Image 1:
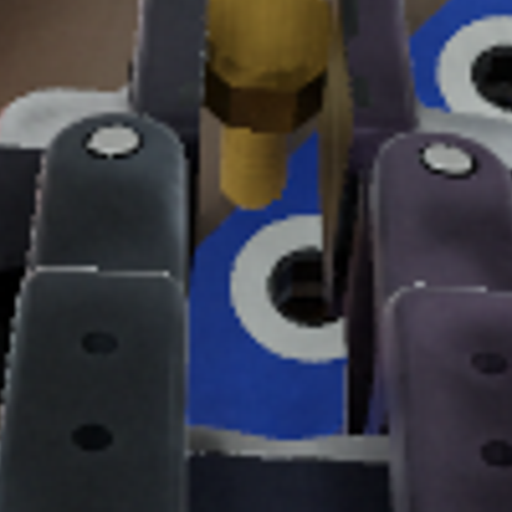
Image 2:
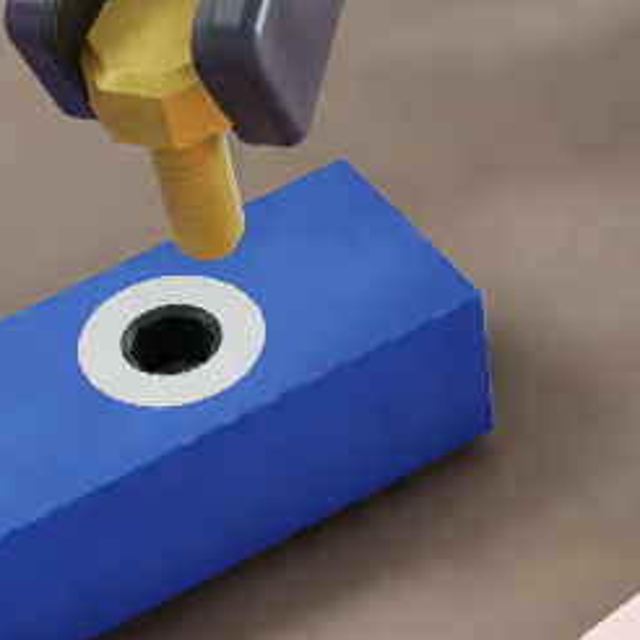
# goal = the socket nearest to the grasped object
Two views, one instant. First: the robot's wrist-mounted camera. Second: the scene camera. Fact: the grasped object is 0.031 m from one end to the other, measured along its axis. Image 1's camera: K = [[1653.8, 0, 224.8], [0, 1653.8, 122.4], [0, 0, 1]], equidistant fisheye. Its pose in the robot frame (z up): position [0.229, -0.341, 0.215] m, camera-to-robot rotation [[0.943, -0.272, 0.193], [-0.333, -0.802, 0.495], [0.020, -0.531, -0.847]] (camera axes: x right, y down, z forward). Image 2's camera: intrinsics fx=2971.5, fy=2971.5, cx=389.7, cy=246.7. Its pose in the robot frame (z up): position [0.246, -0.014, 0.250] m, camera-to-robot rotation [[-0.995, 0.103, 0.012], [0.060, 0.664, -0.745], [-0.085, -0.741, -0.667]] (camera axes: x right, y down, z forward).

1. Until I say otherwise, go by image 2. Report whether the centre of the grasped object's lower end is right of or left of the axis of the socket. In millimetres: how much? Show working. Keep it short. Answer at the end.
Leading end at (210, 240), socket at (171, 340)
Gap along the axis ≈ 19.4 mm
Pushed straight in, it lands at (232, 370)
Its miss has a component of 54.6 px right
Scale that way ≈ 9.03 px/mm
Offset = 54.6 / 9.03 = 6.0 mm
Answer: 6.0 mm right
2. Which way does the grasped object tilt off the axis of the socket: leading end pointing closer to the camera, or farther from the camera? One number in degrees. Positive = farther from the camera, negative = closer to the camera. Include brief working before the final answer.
Leading end at (210, 240)
30 mm back along its center line: (158, 33)
If it were straight, that would be at (172, 15)
The difference has a component of 13.5 px closer to the camera
At about 6.11 px/mm, that's 13.5 / 6.11 = 2.2 mm
Its top leans asin(2.2 / 30) = 4° that way, so its leading end points farther from the camera
Answer: 4
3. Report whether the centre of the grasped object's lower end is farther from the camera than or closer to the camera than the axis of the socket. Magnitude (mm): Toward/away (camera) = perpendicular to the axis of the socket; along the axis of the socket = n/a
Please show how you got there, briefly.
Image 2: leading end at (210, 240), socket at (171, 340)
Image 1: leading end at (252, 189), socket at (311, 286)
Let g be the gap along the axis, d the offset away from image 2's camera, and s the offset to the right in image 2
s ≈ 6.0 mm
In image 2 it looks 9.6 mm out along the axis: 0.73 g + 0.68 d - 0.01 s = 9.6
In image 1 it looks 10.5 mm out along the axis: 0.45 g - 0.74 d - 0.51 s = 10.5
Solving: g = 19.3 mm, d = -6.6 mm
Answer: 6.6 mm closer
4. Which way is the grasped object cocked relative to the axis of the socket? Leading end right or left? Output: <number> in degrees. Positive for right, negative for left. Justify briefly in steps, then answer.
Leading end at (210, 240)
30 mm back along its center line: (158, 33)
If it were straight, that would be at (172, 15)
The difference has a component of 17.2 px left
At about 10.14 px/mm, that's 17.2 / 10.14 = 1.7 mm
Its top leans asin(1.7 / 30) = 3° that way, so its leading end points right
Answer: 3
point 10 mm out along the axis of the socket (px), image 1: (316, 250)
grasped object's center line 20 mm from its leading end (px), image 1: (261, 84)
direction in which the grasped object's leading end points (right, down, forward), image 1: [-0.04, 0.61, 0.79]
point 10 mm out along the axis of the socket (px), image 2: (159, 274)
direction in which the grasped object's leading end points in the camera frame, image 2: [0.13, 0.68, 0.72]
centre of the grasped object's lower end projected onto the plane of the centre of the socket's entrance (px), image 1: (247, 263)
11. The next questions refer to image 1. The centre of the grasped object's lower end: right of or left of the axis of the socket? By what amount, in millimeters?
8.6 mm left
